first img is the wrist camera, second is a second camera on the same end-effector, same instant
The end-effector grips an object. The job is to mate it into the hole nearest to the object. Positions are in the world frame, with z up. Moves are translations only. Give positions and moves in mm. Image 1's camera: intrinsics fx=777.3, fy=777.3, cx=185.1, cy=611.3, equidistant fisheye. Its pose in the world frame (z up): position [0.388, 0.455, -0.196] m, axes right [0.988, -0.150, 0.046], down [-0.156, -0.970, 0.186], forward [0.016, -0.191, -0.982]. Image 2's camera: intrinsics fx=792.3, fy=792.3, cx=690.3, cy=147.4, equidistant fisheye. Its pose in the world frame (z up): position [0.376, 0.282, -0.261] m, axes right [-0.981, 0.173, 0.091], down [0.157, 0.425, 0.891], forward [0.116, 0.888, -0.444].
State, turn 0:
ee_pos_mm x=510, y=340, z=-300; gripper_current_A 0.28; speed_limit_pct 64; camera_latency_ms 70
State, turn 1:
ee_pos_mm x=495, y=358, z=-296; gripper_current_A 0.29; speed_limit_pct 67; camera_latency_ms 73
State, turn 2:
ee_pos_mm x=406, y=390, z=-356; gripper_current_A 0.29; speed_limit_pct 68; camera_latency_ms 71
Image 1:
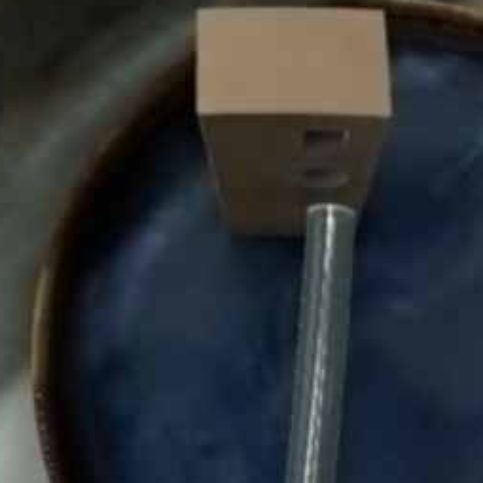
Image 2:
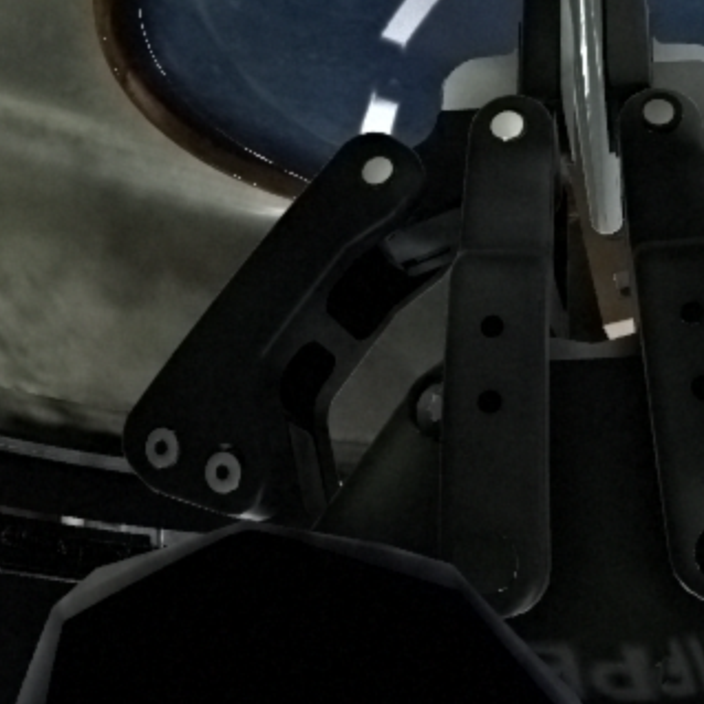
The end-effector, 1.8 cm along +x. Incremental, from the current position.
x=18, y=0, z=0
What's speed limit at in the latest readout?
68%
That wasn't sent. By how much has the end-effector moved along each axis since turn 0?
x=-104, y=50, z=-56
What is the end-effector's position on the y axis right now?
390 mm
